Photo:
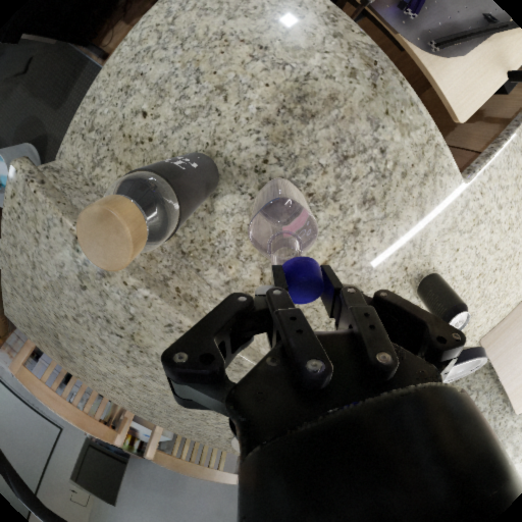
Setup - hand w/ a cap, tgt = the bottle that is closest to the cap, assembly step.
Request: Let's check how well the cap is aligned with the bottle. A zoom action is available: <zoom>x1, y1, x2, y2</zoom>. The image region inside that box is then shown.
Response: <zoom>240, 200, 350, 310</zoom>
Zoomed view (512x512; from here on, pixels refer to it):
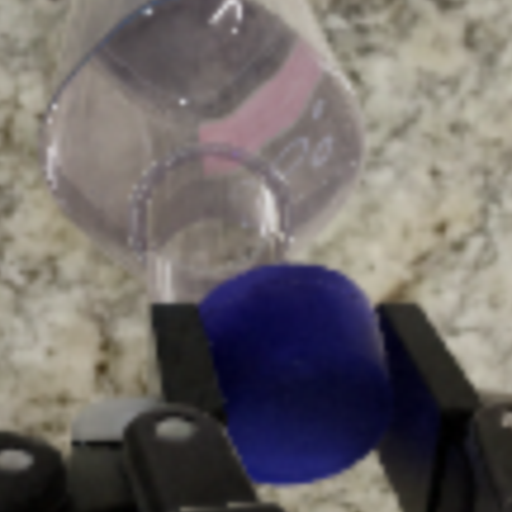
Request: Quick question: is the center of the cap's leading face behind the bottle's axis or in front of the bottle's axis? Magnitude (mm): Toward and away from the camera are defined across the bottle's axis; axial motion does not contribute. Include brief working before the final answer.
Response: Leading end at (280, 335), bottle at (217, 274)
Gap along the axis ≈ 25.4 mm
Pushed straight on, it lands at (265, 257)
Its miss has a component of 10.2 px toward the viewer
Scale that way ≈ 5.04 px/mm
Offset = 10.2 / 5.04 = 2.0 mm
So: 2.0 mm in front
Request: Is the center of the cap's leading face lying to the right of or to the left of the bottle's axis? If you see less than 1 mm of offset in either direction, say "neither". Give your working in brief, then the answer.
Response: Leading end at (280, 335), bottle at (217, 274)
Gap along the axis ≈ 25.4 mm
Pushed straight on, it lands at (265, 257)
Its miss has a component of 50.9 px to the right
Scale that way ≈ 5.75 px/mm
Offset = 50.9 / 5.75 = 8.9 mm
So: Right
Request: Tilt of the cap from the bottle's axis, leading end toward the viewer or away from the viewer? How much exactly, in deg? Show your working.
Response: If it were straight, the cap would be seen about 33° from end-on
It's seen about 45° from end-on
Its tail end leans 45 - 33 = 12° away from the viewer, so its leading end points toward the viewer
So: 12° toward
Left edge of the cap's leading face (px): (184, 349)
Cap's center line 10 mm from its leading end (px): (289, 382)
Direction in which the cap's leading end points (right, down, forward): [-0.01, -0.67, 0.75]
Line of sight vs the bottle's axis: 29°
